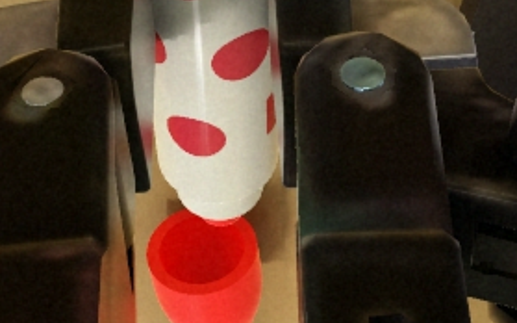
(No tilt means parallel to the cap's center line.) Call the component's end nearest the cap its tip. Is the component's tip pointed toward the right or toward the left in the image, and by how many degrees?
Toward the left, 4°
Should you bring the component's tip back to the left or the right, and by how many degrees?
The right, 4°
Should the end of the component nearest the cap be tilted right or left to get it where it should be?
right
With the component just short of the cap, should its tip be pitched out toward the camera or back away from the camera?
Out toward the camera
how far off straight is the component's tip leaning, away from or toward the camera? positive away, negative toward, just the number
+7°
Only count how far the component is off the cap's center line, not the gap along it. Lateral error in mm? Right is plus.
4 mm
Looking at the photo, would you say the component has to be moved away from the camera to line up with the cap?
Yes
